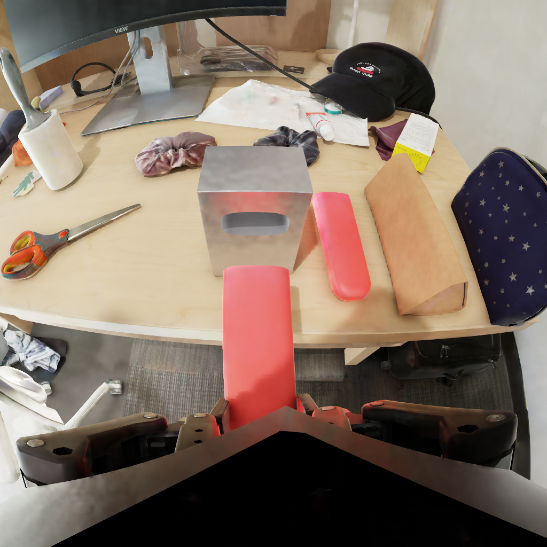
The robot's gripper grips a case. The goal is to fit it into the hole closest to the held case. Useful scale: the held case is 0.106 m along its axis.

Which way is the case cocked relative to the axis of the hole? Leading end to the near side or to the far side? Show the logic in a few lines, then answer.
If it were straight, the case would be seen about 60° from end-on
It's seen about 57° from end-on
Its tail end leans 60 - 57 = 3° to the near side, so its leading end points to the far side
Answer: Far side
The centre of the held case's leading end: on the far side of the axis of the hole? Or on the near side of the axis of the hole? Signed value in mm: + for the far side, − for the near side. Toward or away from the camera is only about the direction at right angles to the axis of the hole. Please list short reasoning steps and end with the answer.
Leading end at (256, 273), hole at (255, 224)
Gap along the axis ≈ 33.4 mm
Pushed straight in, it lands at (255, 233)
Its miss has a component of 9.0 px to the far side
Scale that way ≈ 0.92 px/mm
Offset = 9.0 / 0.92 = 9.8 mm
Answer: 9.8
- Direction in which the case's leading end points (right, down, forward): [-0.05, -0.84, 0.54]
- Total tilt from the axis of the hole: 2°
